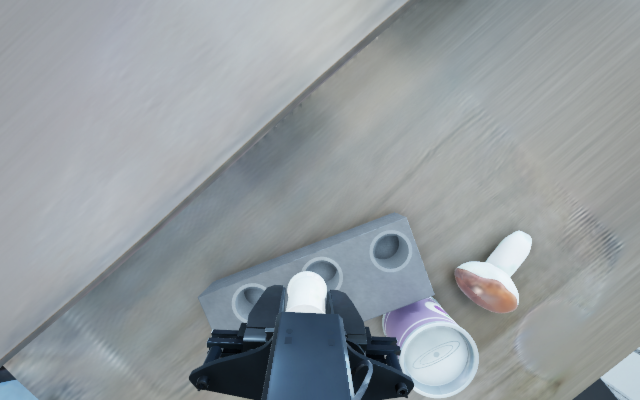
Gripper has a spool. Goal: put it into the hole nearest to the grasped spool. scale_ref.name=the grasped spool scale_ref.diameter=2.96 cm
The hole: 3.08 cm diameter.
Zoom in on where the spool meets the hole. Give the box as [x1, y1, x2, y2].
[240, 210, 370, 340]
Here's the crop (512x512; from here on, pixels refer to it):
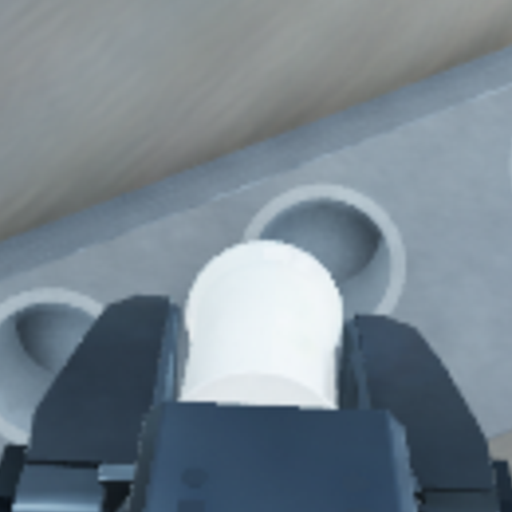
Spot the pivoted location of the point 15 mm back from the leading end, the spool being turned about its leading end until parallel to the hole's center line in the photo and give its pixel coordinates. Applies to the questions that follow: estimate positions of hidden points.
[261, 346]
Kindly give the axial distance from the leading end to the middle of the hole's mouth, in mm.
30.0
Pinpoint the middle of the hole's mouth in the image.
[321, 266]
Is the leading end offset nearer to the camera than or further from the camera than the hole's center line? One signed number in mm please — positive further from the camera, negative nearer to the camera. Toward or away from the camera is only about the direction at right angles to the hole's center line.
-1.3
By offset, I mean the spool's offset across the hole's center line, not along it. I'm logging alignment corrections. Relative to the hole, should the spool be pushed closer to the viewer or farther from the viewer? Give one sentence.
It should be pushed farther from the viewer.
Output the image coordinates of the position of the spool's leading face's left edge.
[187, 312]
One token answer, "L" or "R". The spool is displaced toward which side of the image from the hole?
L
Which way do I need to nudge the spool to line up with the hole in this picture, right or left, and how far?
Right, 11.5 mm
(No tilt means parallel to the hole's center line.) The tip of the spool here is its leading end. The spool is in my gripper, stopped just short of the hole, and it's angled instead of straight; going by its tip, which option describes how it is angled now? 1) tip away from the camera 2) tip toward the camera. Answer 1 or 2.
2
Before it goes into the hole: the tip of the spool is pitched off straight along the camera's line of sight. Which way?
Toward the lens
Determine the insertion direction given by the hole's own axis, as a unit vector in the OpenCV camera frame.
[-0.01, -0.08, 1.00]
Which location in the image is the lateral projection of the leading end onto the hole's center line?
[324, 321]
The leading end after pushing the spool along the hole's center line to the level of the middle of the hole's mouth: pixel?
[269, 260]
